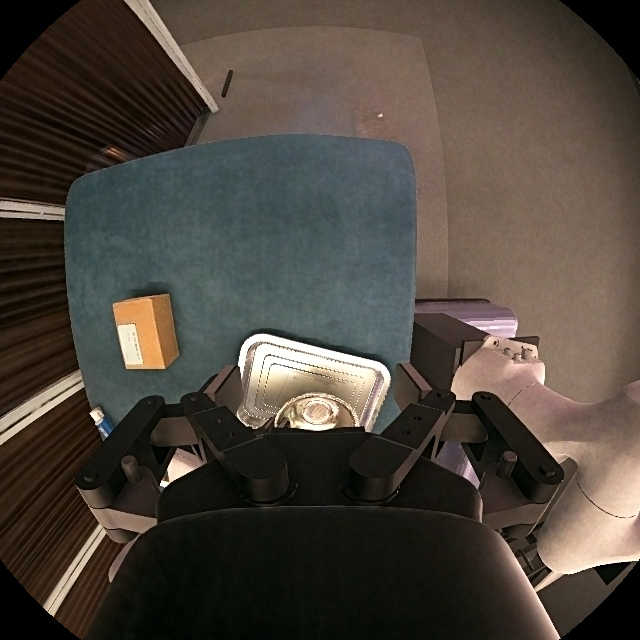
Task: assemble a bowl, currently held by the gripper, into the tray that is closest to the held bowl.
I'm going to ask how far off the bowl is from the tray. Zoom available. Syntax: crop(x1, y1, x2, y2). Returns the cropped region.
crop(170, 240, 440, 510)
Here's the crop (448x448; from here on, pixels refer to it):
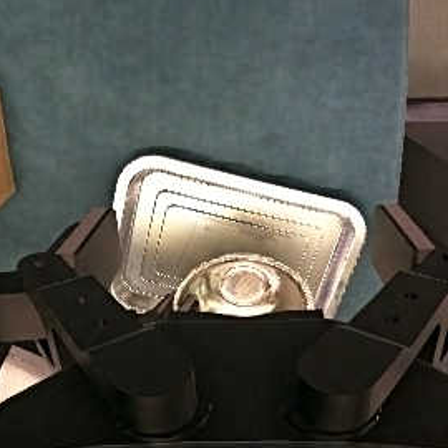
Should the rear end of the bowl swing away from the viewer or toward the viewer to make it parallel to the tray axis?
toward
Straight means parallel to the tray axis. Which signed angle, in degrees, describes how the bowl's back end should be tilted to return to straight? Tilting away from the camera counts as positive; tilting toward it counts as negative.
-5°
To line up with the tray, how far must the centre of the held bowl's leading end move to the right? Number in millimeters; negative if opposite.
-14
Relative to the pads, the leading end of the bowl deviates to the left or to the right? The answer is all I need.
left
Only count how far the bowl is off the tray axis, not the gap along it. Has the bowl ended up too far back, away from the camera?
Yes
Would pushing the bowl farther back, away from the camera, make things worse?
Yes
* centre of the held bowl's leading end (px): (244, 285)
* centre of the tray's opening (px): (229, 264)
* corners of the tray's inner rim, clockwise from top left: (133, 161), (362, 218), (310, 345), (107, 300)
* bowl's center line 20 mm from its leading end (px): (243, 298)
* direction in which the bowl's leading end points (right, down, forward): [0.01, -0.30, 0.95]
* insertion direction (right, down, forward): [-0.03, -0.21, 0.98]
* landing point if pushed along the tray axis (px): (244, 284)
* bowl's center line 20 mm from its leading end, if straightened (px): (244, 296)
